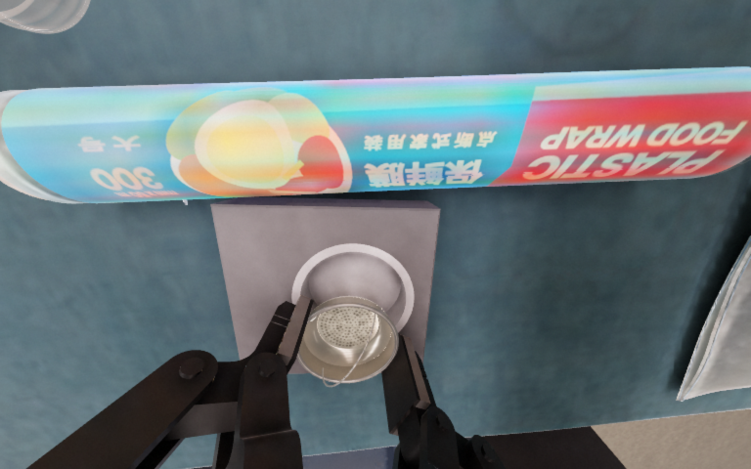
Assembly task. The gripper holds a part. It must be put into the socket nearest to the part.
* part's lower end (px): (348, 324)
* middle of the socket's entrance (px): (353, 300)
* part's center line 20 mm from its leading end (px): (347, 355)
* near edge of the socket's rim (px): (359, 252)
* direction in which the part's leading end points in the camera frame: [-0.08, -0.35, 0.93]
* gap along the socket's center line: 0.14 cm
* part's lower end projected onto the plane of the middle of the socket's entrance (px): (348, 323)
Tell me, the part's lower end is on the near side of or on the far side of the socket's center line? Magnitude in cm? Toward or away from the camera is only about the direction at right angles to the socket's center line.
1.47 cm to the far side
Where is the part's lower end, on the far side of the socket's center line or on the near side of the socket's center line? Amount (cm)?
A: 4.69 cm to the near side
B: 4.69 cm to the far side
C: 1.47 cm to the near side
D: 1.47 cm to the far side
D
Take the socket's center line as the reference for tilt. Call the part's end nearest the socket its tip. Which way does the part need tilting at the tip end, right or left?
Right
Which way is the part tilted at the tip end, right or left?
Left
